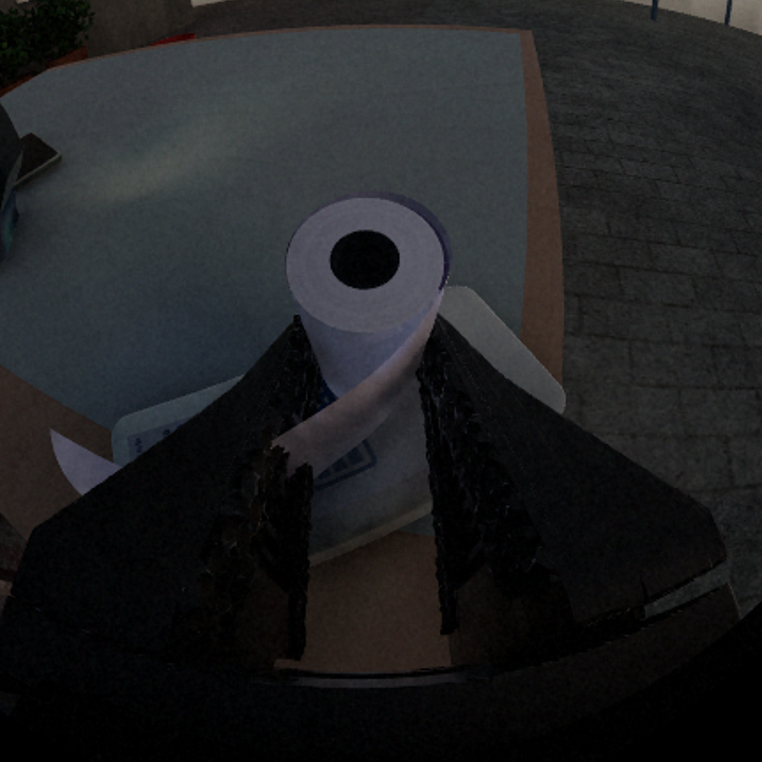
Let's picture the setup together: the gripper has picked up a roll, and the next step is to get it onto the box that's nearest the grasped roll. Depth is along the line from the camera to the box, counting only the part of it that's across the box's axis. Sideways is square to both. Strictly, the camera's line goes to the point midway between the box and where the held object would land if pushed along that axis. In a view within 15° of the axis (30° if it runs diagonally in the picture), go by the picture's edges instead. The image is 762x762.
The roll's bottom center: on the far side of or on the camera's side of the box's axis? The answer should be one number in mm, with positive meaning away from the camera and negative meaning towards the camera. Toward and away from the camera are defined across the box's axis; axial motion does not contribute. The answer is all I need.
-4
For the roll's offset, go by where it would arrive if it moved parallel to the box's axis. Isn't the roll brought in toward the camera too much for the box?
Yes
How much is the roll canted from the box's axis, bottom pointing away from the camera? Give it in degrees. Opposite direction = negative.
13.9
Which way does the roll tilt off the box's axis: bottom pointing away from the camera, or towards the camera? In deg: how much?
Away, 13.9°
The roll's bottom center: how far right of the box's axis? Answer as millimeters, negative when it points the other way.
-3
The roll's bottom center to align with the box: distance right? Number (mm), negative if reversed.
3
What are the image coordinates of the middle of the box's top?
(326, 431)
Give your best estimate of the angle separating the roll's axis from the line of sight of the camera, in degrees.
11.6°
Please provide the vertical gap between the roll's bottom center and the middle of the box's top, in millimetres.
14 mm
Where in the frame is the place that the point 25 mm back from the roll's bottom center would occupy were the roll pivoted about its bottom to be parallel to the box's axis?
(292, 386)
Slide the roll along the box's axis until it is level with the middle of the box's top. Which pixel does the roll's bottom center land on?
(320, 446)
